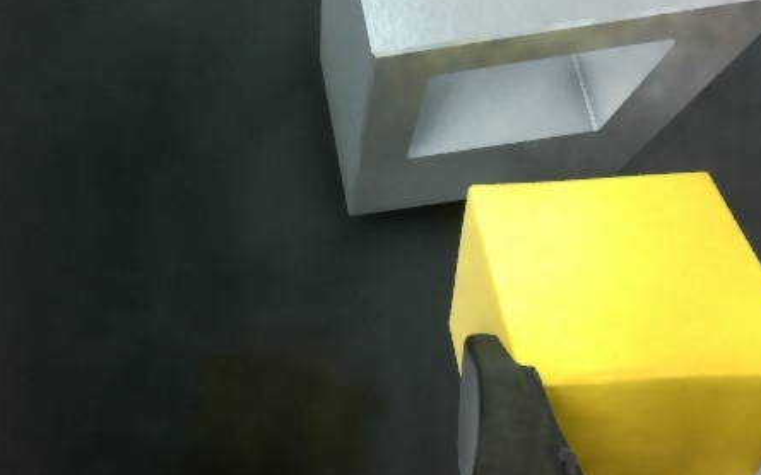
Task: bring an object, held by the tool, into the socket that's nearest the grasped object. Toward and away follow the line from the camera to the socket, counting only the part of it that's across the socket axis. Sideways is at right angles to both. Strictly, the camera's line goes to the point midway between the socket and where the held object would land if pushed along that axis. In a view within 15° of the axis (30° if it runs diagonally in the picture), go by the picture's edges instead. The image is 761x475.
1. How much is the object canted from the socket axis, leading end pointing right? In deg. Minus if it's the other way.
-4
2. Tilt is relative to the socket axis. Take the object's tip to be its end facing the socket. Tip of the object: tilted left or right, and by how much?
Left by 4°
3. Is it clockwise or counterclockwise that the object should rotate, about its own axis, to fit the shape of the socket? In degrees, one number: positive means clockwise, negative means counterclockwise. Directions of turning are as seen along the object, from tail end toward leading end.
-2
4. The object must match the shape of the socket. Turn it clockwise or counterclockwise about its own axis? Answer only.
counterclockwise
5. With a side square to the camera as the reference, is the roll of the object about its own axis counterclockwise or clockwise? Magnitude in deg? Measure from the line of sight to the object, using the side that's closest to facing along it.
clockwise, 22°
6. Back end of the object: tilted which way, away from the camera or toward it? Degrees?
Toward the camera, 27°
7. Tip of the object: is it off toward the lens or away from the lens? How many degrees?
Away from the lens, 27°
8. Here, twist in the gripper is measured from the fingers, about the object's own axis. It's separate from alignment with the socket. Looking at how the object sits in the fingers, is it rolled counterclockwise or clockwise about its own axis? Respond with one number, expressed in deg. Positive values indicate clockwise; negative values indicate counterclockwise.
-1
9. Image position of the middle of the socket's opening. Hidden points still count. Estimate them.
[525, 105]
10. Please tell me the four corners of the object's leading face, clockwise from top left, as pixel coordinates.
[467, 181], [710, 168], [651, 313], [446, 322]
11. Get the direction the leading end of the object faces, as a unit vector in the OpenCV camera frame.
[0.00, -0.68, 0.73]
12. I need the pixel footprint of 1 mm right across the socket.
6.2
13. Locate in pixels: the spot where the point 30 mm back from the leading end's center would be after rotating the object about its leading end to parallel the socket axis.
[620, 450]
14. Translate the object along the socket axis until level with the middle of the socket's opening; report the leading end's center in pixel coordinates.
[526, 105]
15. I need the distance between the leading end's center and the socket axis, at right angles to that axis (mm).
0.2 mm
